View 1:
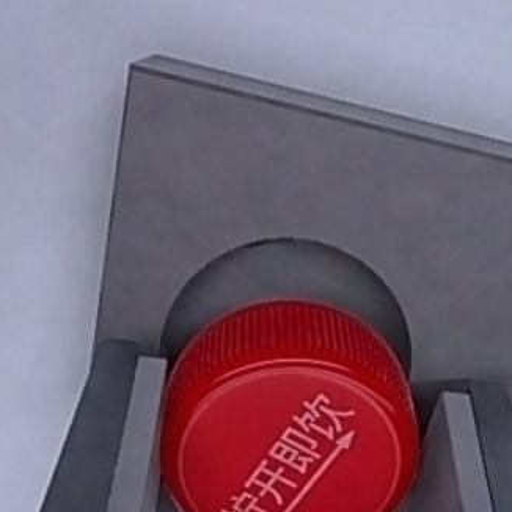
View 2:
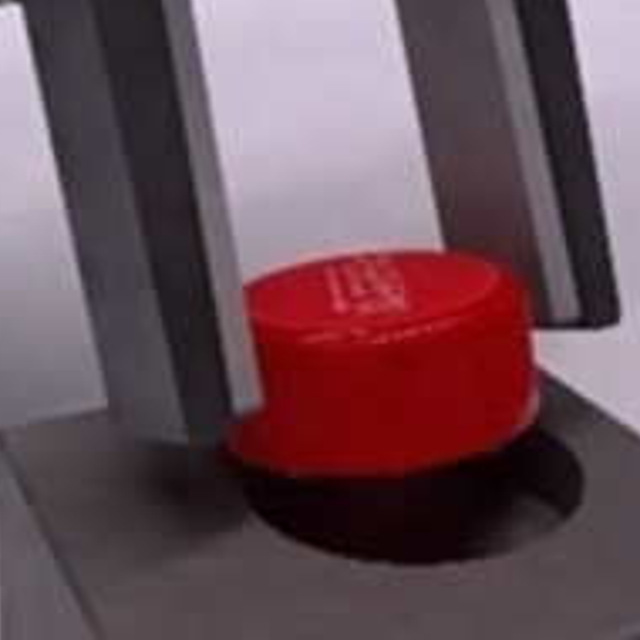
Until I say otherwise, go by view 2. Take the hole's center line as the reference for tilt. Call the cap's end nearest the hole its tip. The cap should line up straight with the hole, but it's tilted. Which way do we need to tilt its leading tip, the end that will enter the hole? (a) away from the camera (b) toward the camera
a
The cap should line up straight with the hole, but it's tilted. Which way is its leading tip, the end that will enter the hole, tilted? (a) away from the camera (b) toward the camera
b
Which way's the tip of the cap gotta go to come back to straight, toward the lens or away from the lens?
Away
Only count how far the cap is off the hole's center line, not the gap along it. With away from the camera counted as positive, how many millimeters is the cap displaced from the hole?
3.3 mm
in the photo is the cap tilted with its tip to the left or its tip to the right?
right
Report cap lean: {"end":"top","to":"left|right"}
{"end":"top","to":"left"}
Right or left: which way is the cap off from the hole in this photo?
It's off to the left.
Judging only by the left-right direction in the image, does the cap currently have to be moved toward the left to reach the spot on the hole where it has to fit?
No
